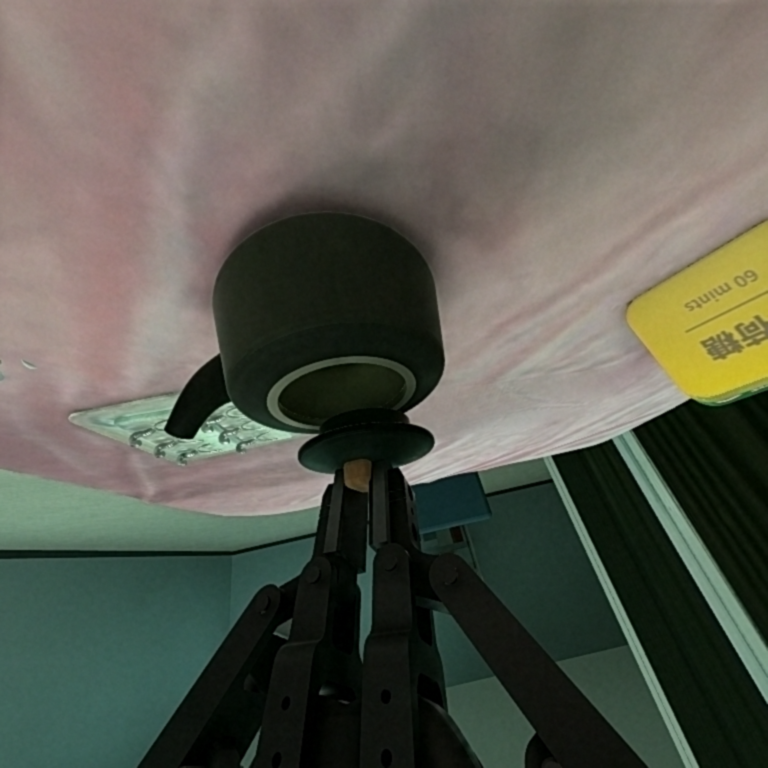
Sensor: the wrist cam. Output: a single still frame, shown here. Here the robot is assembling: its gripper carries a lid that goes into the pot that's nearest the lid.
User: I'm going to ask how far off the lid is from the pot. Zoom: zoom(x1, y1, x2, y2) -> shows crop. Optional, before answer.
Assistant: zoom(190, 240, 490, 540)
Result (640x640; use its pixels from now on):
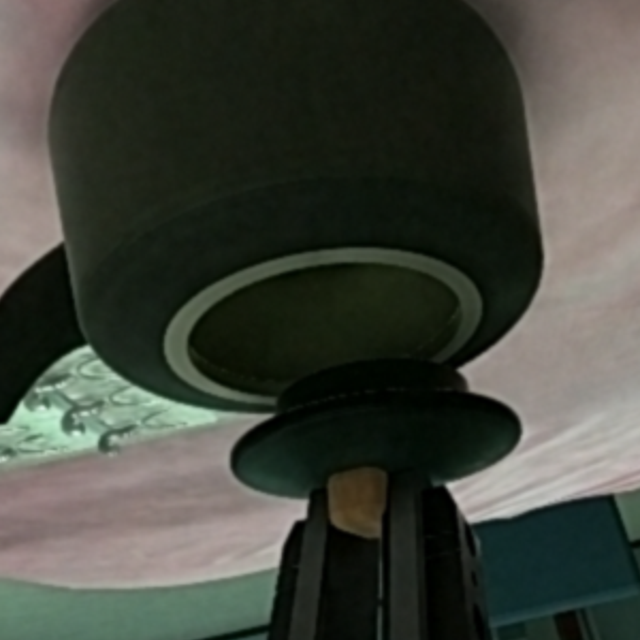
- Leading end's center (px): (373, 400)
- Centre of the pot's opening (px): (330, 341)
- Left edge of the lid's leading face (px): (276, 412)
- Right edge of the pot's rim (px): (463, 318)
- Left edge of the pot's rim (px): (191, 365)
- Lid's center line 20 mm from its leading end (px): (383, 492)
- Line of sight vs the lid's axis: 67.6 degrees
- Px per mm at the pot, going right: 5.4
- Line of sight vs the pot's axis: 62.5 degrees
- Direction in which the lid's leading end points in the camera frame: [-0.13, -0.86, 0.50]
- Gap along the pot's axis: 3.1 mm
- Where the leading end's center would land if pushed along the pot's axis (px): (371, 387)
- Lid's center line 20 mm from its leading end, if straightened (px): (389, 491)
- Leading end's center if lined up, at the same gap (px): (332, 355)
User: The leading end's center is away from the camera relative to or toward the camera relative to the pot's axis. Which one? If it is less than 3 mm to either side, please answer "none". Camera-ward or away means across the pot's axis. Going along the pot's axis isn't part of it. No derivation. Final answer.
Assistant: Away
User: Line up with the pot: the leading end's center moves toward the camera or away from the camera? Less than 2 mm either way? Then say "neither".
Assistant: Toward
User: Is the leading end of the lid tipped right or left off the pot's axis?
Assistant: Right
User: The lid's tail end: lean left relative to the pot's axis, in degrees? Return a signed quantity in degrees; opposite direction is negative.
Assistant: +3.7
